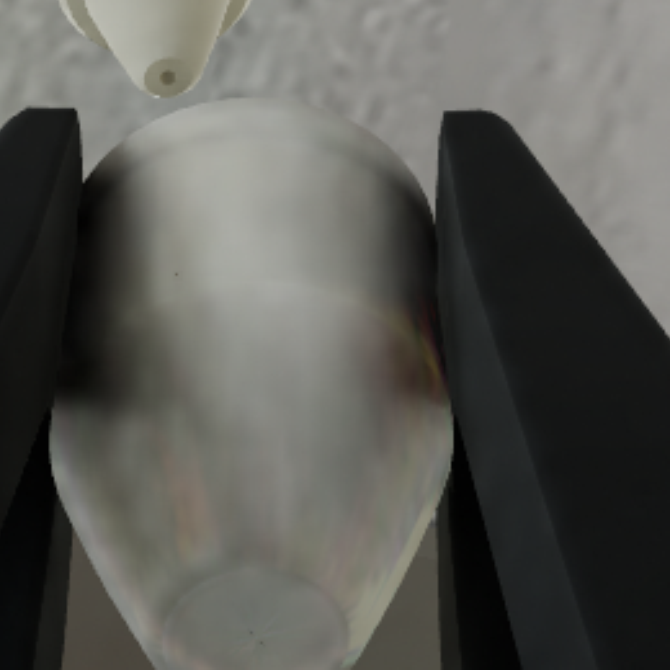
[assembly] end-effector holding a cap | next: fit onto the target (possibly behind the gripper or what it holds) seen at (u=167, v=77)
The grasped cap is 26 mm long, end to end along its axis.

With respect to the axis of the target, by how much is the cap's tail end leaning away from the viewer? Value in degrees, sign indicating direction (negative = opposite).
-4

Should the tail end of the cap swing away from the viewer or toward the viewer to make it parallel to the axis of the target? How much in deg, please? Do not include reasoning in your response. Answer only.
4 degrees away
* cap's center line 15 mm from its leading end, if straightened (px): [271, 474]
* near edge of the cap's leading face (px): [240, 93]
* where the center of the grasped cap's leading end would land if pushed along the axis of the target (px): [232, 73]
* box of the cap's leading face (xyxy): [63, 94, 436, 401]

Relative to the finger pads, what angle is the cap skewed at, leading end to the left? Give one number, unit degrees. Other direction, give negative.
+2
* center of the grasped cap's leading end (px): [250, 252]

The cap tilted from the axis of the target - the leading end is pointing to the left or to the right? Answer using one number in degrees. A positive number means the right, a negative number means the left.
+3

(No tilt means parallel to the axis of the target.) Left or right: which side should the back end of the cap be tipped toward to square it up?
Right
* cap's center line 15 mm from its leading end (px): [253, 457]
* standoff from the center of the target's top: 15.3 mm
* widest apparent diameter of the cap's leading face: 375 px
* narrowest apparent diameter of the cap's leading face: 307 px
